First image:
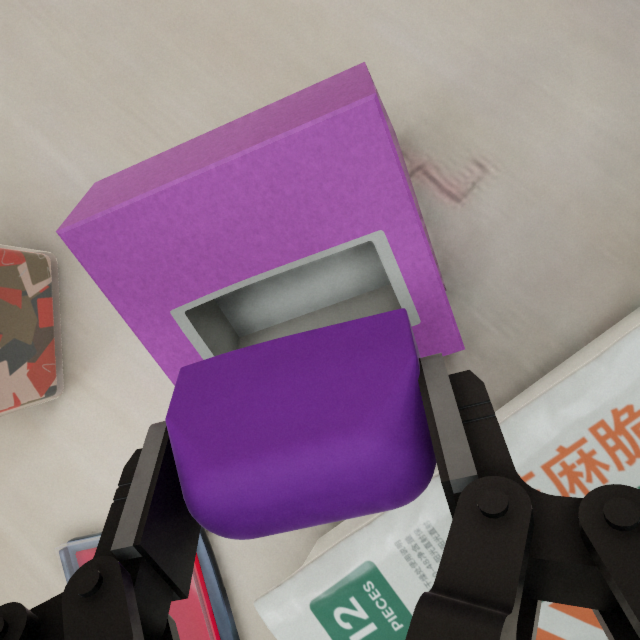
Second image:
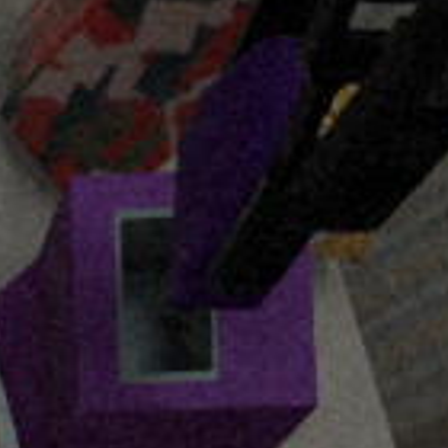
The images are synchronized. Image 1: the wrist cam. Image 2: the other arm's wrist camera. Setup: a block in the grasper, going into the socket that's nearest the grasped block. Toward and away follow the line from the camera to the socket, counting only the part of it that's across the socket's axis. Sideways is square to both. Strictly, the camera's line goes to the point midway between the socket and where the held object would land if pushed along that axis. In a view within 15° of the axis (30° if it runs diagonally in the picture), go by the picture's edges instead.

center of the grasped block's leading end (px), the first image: (306, 376)
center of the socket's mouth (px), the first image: (295, 316)
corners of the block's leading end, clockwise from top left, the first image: (177, 362), (406, 303), (429, 388), (224, 436)
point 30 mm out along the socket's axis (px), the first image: (293, 377)
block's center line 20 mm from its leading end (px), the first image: (306, 431)
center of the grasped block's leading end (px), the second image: (217, 228)
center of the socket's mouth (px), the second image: (166, 294)
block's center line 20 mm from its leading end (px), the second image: (247, 174)
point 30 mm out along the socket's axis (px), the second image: (206, 225)
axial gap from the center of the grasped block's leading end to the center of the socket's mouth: 34 mm
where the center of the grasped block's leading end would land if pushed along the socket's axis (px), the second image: (171, 305)
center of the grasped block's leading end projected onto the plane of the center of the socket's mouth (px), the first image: (307, 306)

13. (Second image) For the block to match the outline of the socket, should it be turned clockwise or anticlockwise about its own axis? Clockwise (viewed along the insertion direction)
anticlockwise

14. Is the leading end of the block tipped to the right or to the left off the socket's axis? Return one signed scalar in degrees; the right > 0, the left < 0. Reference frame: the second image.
2

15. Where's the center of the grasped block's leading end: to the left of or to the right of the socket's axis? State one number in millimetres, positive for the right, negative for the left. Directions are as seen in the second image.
4

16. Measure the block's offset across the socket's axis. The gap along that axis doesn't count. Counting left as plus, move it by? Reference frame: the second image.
4 mm

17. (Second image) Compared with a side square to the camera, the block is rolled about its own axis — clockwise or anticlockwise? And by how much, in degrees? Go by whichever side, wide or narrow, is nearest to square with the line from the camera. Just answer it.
24° anticlockwise

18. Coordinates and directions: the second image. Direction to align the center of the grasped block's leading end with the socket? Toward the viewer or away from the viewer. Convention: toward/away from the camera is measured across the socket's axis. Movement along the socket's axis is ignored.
away
